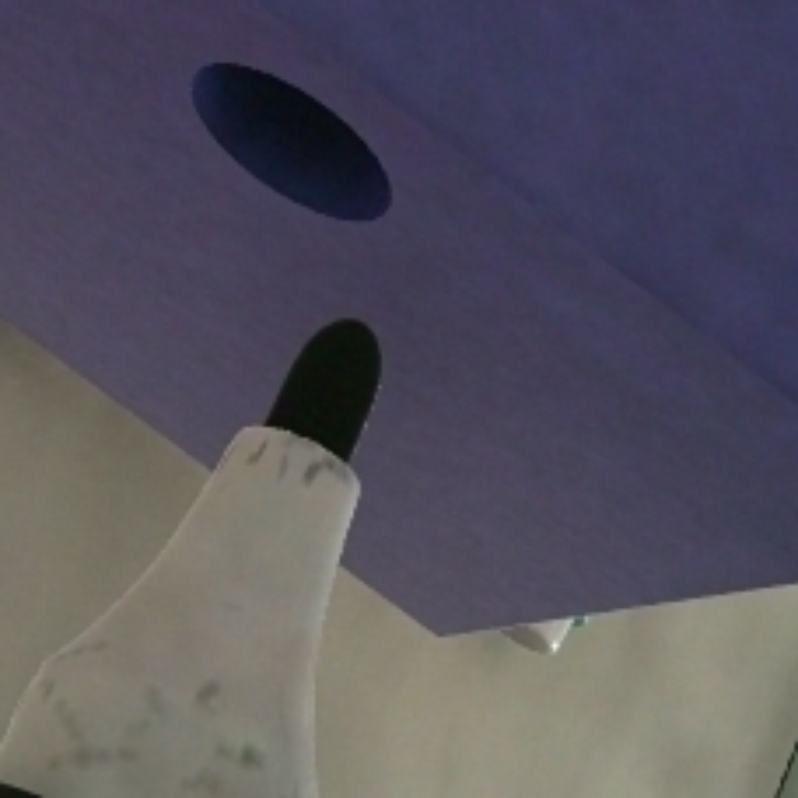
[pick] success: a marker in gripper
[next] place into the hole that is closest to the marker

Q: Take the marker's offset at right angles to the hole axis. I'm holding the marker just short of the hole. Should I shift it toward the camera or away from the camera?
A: I should shift it away from the camera.
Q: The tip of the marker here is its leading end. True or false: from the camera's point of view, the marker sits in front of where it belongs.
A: True
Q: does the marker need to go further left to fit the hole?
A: yes
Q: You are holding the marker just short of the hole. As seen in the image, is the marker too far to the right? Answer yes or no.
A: Yes
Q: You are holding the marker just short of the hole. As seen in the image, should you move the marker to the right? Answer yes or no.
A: No
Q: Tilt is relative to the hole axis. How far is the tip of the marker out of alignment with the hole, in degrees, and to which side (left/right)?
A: 7 degrees, left
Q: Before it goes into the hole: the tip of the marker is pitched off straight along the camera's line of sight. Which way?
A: Away from the lens
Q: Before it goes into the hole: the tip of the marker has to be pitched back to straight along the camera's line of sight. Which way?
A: Toward the lens
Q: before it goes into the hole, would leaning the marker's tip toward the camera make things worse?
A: no
